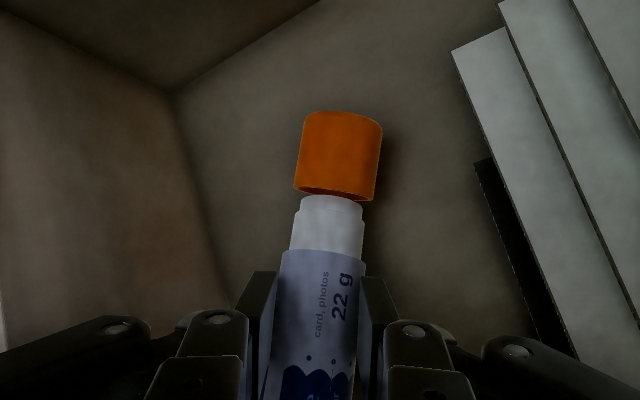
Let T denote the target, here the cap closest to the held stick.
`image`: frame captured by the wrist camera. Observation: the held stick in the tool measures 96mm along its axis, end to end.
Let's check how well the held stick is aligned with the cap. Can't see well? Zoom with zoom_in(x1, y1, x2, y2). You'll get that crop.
zoom_in(190, 90, 500, 400)
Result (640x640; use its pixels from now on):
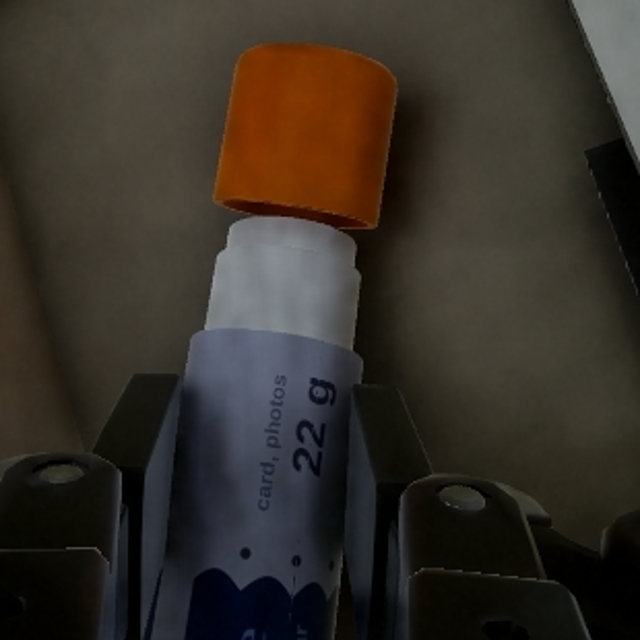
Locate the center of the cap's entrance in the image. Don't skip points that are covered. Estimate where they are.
(294, 214)
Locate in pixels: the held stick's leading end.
(292, 240)
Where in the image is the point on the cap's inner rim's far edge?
(293, 221)
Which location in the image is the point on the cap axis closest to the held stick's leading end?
(290, 239)
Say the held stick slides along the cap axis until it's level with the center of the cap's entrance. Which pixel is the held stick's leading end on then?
(296, 215)
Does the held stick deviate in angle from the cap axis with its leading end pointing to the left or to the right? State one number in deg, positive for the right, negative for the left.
-1
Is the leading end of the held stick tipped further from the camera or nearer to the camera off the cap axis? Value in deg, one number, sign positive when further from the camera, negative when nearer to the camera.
15
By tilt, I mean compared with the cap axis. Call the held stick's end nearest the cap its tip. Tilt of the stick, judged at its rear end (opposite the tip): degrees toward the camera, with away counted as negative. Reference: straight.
15°
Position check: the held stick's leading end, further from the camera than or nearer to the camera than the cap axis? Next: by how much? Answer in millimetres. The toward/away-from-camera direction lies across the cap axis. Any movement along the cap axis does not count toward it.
Unclear from this view: probably between 6.0 mm nearer and 8.0 mm further. A closer look or another angle would help.
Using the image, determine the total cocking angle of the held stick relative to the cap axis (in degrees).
15°
